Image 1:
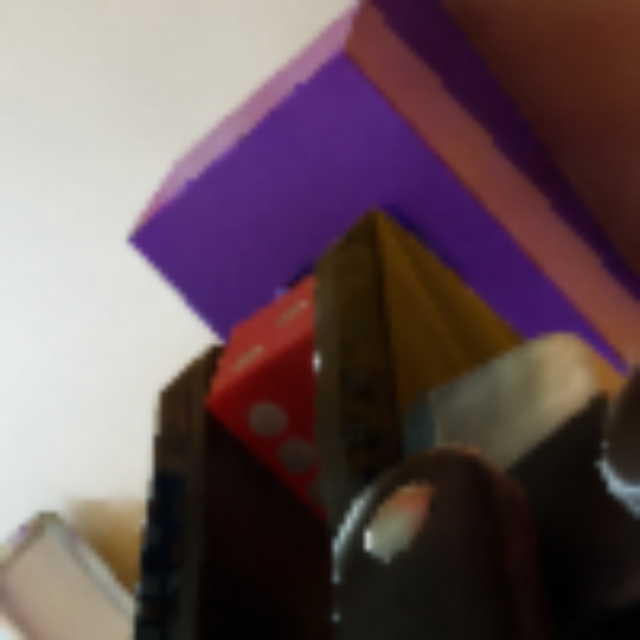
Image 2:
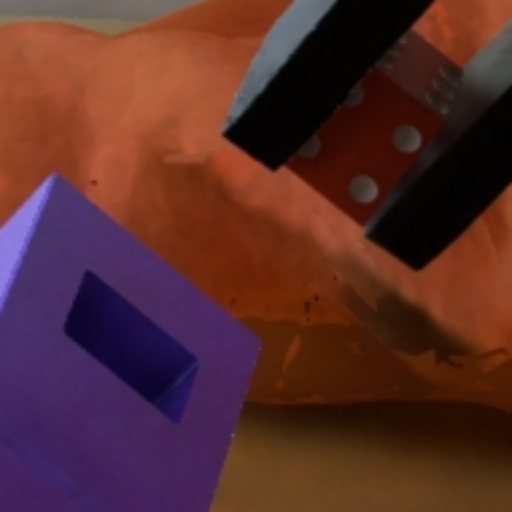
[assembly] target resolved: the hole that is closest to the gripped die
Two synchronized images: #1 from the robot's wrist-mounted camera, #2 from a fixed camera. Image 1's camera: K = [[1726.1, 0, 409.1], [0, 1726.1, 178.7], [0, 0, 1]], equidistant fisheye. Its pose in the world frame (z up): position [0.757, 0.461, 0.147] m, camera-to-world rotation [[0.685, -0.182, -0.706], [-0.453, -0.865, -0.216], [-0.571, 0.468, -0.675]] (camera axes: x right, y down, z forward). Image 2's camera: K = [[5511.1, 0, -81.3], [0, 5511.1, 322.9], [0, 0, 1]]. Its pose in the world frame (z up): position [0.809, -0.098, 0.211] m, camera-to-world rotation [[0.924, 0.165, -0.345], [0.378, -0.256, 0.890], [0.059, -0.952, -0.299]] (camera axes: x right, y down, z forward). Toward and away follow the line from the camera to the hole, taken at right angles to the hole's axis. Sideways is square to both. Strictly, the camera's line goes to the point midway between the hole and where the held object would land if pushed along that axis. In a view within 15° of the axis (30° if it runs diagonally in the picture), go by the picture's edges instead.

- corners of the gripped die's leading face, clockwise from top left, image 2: (290, 96), (401, 185), (372, 239), (258, 149)
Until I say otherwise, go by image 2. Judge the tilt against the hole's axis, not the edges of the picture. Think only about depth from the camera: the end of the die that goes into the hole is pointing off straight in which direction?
Away from the camera
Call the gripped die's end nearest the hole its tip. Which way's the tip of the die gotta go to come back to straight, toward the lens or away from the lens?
Toward
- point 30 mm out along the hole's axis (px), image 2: (319, 151)
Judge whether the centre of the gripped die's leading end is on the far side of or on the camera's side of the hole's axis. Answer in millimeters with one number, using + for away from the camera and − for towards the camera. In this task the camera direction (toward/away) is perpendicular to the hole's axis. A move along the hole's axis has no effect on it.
+5.5
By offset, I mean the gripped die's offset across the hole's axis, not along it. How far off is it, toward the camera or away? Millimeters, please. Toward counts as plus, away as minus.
-5.5 mm
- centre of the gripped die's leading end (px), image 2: (330, 167)
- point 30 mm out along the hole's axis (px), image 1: (365, 426)
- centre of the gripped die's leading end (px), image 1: (353, 349)
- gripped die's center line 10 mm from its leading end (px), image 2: (389, 98)
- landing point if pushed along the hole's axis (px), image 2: (161, 343)
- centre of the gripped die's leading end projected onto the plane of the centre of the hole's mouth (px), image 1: (371, 250)
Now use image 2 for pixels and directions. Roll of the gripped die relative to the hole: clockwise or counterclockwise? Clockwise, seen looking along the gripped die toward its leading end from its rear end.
clockwise
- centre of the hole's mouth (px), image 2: (132, 346)
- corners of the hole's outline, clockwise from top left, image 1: (271, 297), (389, 197), (495, 313), (377, 408)
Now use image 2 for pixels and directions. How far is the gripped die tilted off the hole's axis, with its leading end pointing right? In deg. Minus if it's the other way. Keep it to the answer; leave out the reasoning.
+3
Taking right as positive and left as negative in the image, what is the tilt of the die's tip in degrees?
3°
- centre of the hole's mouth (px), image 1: (383, 305)
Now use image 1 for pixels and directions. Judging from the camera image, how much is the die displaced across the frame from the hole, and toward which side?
2.0 mm toward the left
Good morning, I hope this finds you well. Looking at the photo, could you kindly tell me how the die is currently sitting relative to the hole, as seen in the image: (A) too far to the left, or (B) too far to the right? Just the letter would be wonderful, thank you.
A
